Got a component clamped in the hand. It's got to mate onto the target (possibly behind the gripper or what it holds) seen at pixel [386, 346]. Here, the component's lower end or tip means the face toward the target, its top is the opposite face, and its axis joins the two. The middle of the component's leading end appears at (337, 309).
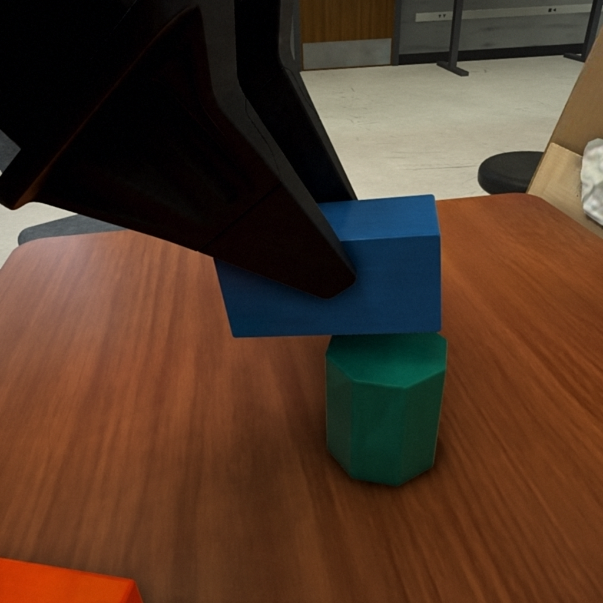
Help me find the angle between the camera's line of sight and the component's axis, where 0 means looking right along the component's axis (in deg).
59 deg
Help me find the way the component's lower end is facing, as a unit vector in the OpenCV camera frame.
[0.14, 0.85, 0.50]
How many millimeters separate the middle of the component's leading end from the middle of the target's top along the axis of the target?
9.1 mm
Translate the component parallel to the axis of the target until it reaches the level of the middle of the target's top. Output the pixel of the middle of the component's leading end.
(337, 334)
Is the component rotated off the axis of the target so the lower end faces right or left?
right
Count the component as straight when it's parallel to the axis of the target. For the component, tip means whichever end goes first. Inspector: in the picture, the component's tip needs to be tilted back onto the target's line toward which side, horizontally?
Left
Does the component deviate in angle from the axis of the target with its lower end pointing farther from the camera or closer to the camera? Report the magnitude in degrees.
closer, 1 deg
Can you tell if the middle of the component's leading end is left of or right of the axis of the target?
left
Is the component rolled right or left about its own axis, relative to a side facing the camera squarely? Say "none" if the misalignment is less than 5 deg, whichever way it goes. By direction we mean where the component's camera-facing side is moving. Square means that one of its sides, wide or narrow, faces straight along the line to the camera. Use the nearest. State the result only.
left
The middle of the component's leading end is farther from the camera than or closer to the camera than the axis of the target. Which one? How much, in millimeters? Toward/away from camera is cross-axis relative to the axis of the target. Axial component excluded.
farther, 5.4 mm
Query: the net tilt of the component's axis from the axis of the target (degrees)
6 deg
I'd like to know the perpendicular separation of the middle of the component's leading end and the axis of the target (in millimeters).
15.9 mm
